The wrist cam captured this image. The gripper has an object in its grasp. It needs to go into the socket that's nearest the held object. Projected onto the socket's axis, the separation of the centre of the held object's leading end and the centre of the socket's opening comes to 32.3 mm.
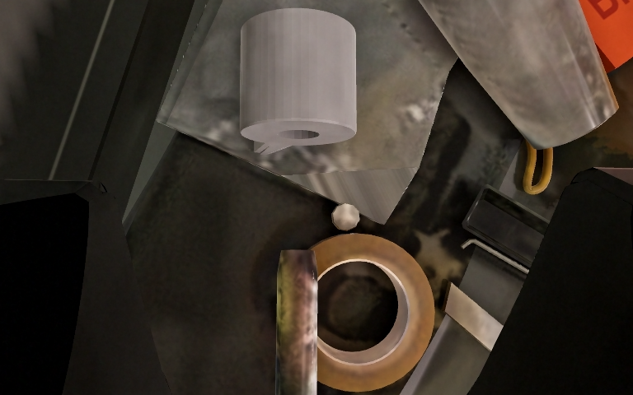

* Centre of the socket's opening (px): (298, 134)
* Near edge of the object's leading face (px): (297, 249)
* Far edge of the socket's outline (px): (298, 139)
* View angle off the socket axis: 78°
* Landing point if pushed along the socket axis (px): (298, 132)
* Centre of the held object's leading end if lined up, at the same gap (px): (298, 250)
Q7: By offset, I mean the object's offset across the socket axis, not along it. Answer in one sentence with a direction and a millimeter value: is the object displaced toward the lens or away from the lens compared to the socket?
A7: It is displaced 2.7 mm toward the lens.
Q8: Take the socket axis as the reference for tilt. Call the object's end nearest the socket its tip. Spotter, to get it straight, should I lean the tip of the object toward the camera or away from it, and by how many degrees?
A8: Toward the camera, 5°
